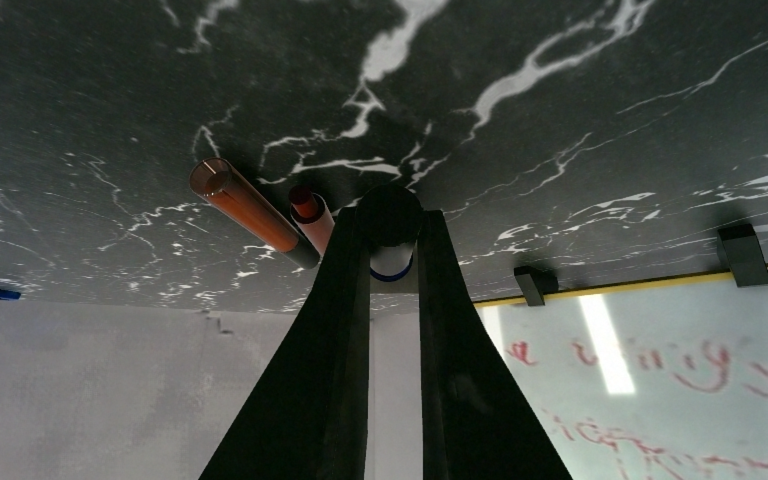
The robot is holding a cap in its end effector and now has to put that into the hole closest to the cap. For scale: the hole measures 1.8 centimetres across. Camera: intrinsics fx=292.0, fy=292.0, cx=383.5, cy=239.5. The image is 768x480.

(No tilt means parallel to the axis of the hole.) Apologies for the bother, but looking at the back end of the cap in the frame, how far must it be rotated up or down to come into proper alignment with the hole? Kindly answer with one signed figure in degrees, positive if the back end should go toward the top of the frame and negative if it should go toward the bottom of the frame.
-10°

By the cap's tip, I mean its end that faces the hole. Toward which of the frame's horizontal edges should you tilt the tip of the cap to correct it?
Toward the top edge
